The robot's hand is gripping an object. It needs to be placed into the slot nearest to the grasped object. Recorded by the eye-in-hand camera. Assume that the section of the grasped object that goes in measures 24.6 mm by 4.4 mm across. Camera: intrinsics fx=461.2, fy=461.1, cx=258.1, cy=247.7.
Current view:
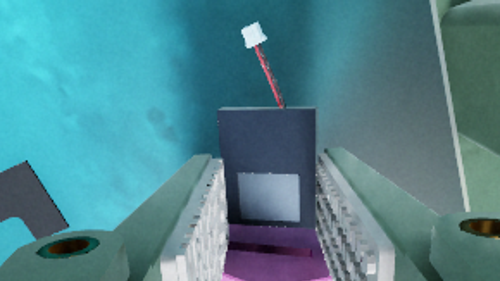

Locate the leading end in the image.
[271, 223]
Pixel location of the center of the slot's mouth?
[266, 249]
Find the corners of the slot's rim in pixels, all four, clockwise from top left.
[221, 240], [311, 249], [313, 257], [219, 248]
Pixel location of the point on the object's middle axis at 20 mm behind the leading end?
[268, 150]
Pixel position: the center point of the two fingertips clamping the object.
[270, 198]
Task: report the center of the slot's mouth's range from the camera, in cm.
12.9 cm
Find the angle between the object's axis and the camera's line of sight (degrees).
67.8°
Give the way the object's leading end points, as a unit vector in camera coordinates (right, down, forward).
[0.05, 0.90, 0.43]
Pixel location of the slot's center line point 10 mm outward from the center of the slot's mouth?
[270, 215]
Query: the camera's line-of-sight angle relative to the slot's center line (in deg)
64.4°
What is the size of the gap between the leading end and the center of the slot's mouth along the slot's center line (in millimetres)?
8 mm
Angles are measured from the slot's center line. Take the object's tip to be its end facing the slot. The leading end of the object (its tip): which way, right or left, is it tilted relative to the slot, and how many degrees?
Right, 8.5°
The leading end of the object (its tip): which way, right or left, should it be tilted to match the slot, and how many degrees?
Left, 8.5°
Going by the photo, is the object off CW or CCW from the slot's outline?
It's off 13.8° CW.
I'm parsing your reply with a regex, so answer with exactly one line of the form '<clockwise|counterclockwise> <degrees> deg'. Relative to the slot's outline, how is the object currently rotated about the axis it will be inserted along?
clockwise 13.8 deg
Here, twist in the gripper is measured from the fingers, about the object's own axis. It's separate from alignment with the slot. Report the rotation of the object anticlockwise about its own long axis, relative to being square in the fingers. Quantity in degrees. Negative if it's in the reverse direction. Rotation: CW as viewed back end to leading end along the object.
-14.7
